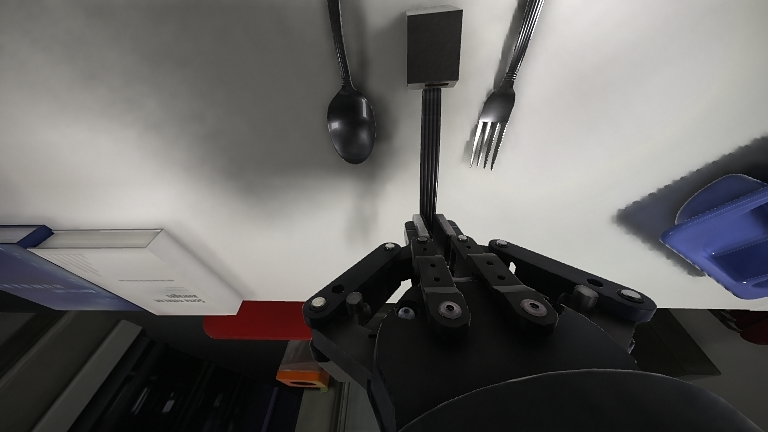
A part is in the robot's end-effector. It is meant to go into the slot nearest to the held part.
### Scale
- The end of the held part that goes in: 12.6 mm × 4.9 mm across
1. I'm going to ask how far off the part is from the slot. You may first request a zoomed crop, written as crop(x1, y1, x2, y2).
crop(380, 80, 490, 190)
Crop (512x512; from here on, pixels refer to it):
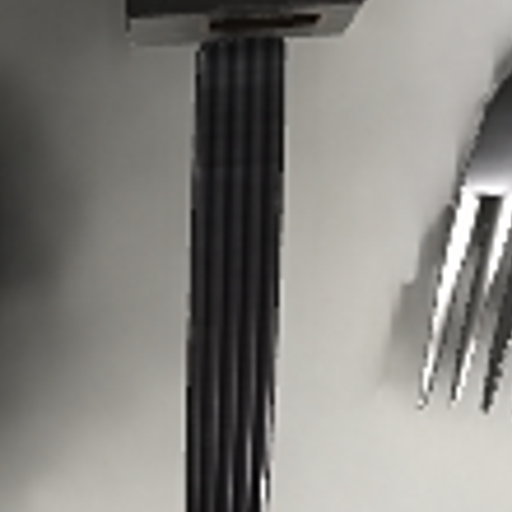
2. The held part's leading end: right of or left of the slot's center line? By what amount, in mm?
3 mm left
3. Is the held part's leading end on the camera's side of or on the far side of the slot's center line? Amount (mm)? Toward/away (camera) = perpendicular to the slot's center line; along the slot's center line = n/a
Hard to tell from this view: probably between 3 mm to the camera's side and 7 mm to the far side. A closer look or another angle would help.
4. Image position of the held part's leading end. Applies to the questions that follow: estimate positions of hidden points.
x=241, y=40
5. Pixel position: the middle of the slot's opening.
x=263, y=23
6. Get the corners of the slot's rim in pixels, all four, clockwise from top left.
x=208, y=20, x=323, y=12, x=316, y=25, x=207, y=32
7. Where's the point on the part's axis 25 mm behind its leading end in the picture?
x=234, y=237
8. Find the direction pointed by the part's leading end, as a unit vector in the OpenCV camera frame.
[-0.02, -0.96, -0.29]
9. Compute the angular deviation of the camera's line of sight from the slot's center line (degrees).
78
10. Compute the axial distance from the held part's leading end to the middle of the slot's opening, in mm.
1
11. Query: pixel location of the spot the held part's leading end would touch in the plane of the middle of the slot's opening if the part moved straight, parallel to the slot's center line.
x=241, y=30
